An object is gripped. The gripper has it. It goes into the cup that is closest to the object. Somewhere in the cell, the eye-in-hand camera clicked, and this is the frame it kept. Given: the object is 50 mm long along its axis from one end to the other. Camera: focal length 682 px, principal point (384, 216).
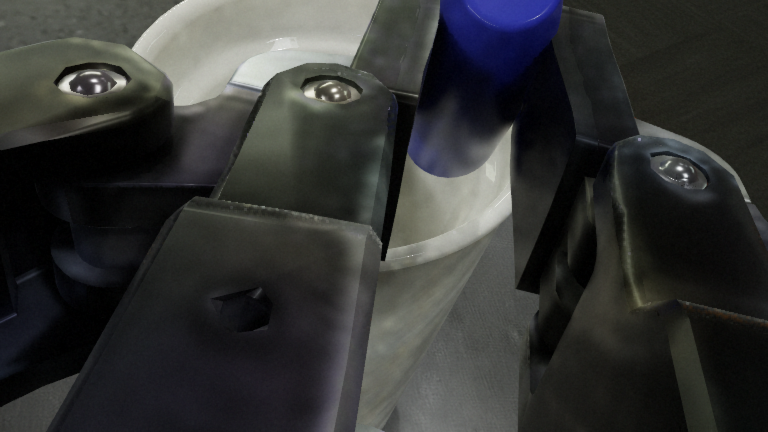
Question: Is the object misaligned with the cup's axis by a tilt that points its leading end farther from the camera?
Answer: yes

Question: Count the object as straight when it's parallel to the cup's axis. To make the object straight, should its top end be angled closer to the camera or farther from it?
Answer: It should be angled farther from the camera.

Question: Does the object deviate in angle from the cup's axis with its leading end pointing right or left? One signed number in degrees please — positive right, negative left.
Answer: 0

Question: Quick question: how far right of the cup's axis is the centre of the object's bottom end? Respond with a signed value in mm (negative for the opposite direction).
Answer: +23.4

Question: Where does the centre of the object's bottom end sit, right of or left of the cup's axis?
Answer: right

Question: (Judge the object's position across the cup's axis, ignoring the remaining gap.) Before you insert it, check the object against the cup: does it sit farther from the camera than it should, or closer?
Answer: Closer

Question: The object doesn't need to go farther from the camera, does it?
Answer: Yes, it does.
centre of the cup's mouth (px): (338, 88)
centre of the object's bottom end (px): (450, 132)
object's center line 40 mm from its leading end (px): (496, 27)
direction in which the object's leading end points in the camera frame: [-0.05, 0.22, 0.97]
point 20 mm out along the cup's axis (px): (346, 8)
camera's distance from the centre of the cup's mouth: 14.8 cm
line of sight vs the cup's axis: 49°
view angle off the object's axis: 21°
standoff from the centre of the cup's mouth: 10.2 mm
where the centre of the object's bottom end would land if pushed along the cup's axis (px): (440, 169)
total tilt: 26°
